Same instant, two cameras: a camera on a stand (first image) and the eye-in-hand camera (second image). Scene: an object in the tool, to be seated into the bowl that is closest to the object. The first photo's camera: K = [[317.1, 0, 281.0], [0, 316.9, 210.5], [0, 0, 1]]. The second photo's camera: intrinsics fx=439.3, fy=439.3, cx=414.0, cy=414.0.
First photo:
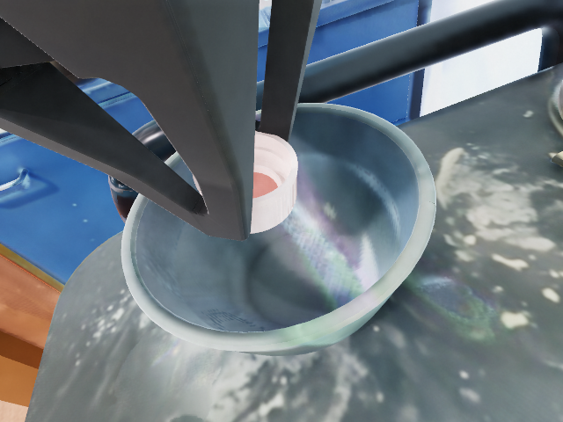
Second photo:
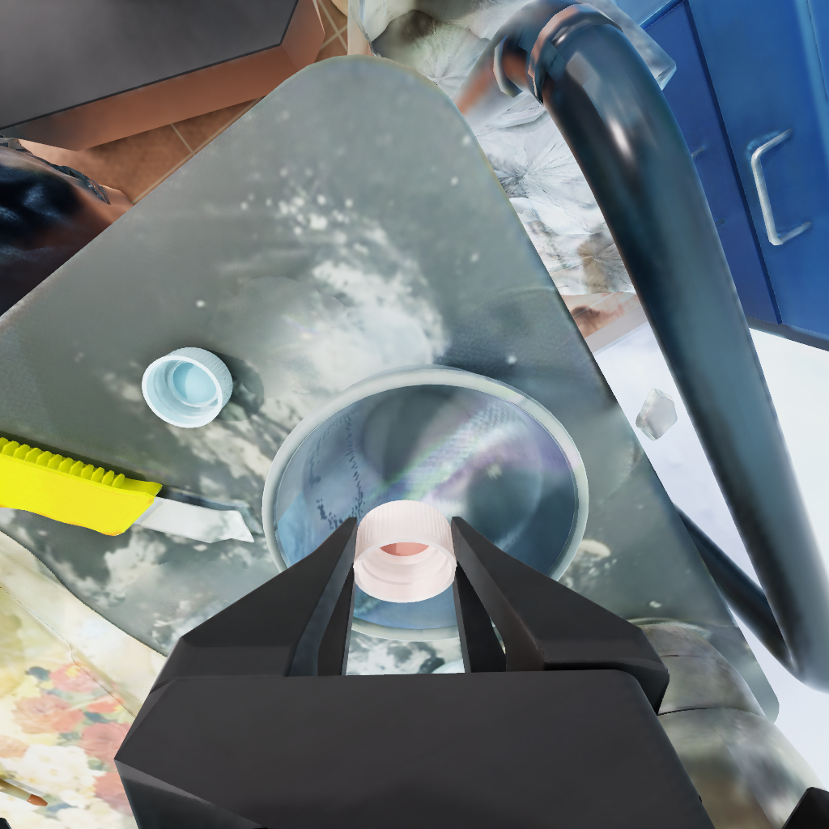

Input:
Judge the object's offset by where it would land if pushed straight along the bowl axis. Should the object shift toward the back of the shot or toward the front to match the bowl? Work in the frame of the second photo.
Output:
Toward the back
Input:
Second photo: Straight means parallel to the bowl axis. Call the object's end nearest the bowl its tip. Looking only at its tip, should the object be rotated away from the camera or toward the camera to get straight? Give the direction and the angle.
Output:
Away from the camera, 11.2°
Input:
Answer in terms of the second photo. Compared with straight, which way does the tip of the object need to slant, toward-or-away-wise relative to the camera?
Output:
Away from the camera
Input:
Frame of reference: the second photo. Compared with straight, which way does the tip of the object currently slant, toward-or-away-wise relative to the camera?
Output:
Toward the camera
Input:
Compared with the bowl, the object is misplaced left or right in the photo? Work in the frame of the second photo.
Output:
Left
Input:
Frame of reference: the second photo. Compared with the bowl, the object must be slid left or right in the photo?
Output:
Right
